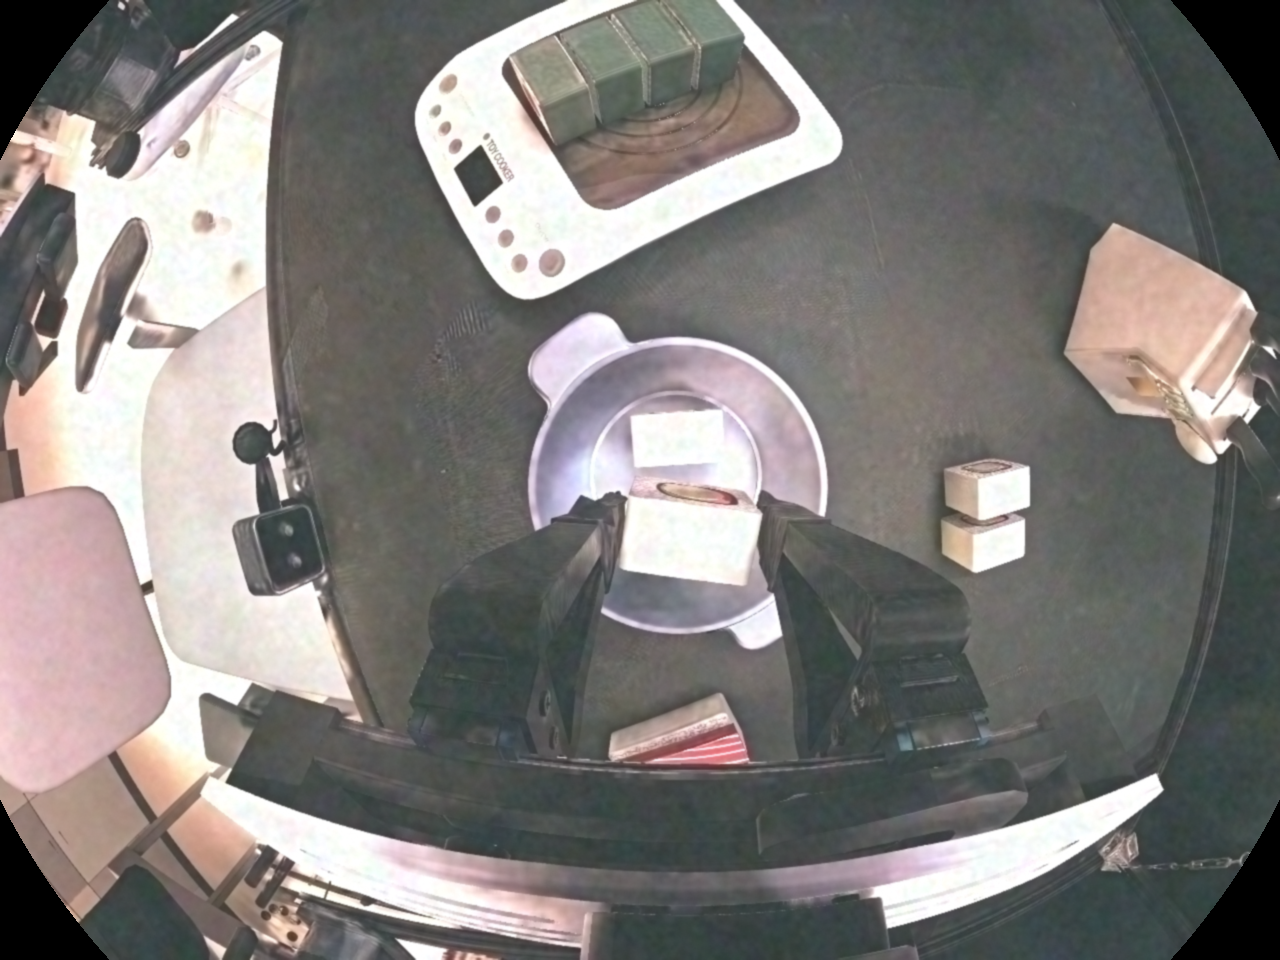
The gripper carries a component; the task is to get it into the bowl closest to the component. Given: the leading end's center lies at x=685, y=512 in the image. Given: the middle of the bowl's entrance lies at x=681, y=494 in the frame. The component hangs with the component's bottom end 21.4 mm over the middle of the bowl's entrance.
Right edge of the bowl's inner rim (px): x=823, y=494
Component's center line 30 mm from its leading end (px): x=691, y=536
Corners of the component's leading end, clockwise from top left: x=636, y=474, x=743, y=490, x=732, y=548, x=627, y=534
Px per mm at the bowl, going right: 2.6
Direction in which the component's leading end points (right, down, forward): [0.03, -0.16, 0.99]
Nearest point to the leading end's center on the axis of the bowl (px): x=684, y=506
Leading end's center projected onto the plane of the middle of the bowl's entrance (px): x=682, y=499

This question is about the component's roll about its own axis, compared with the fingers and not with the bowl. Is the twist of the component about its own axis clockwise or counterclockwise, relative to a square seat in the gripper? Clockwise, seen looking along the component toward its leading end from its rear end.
Clockwise

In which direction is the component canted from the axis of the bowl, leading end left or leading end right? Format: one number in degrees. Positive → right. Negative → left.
0

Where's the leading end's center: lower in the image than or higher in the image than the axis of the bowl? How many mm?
Lower, 2.2 mm
